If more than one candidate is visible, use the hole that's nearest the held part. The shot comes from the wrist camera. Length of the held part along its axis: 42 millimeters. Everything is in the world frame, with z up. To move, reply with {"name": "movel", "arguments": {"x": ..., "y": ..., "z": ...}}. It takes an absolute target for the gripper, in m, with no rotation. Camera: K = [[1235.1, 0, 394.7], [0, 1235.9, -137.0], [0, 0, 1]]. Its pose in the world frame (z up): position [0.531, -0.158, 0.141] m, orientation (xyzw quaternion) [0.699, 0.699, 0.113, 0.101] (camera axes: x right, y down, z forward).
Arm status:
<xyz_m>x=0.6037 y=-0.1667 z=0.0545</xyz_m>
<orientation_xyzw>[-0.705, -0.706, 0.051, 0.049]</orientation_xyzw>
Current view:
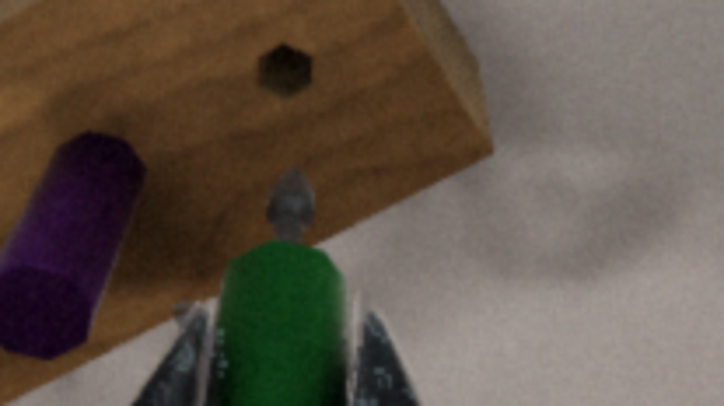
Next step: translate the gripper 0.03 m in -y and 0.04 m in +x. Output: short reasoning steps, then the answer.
Now at x=0.6037 y=-0.1667 z=0.0545
Move by x=0.0400 y=-0.0300 z=0.0000
x: 0.6037 + 0.0400 = 0.6437
y: -0.1667 - 0.0300 = -0.1967
z: 0.0545 + 0.0000 = 0.0545
So: {"name": "movel", "arguments": {"x": 0.6437, "y": -0.1967, "z": 0.0545}}
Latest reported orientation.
[-0.705, -0.706, 0.051, 0.049]
